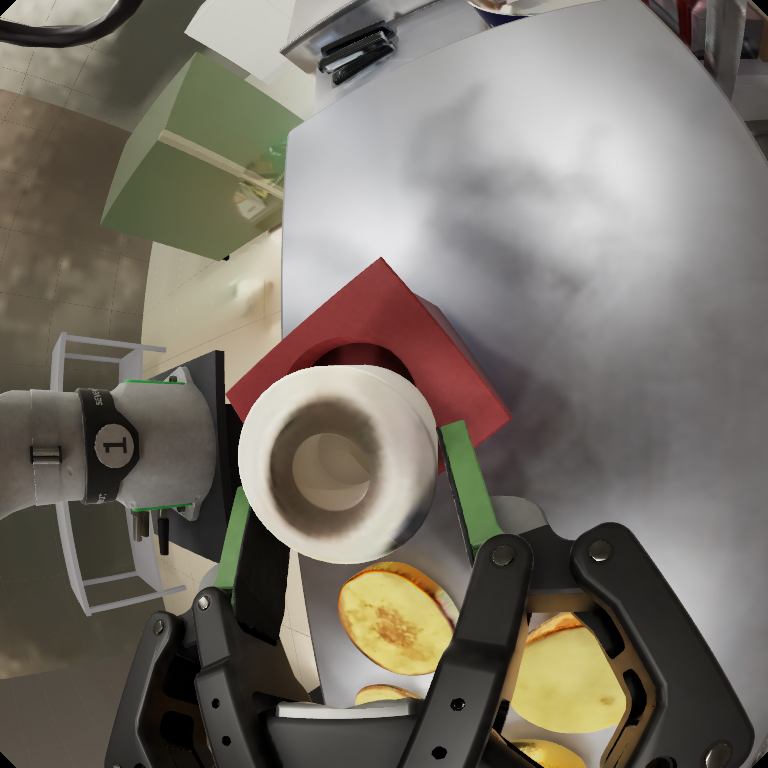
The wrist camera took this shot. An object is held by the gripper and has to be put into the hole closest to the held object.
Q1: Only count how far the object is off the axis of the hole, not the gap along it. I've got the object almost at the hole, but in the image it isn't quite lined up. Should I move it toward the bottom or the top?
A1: top
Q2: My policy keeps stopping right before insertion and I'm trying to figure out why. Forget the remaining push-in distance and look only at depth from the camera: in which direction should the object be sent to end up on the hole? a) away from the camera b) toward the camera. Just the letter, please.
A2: a
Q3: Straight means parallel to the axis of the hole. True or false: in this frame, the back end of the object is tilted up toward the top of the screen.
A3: False
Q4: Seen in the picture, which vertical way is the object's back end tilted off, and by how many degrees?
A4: Down, 5°
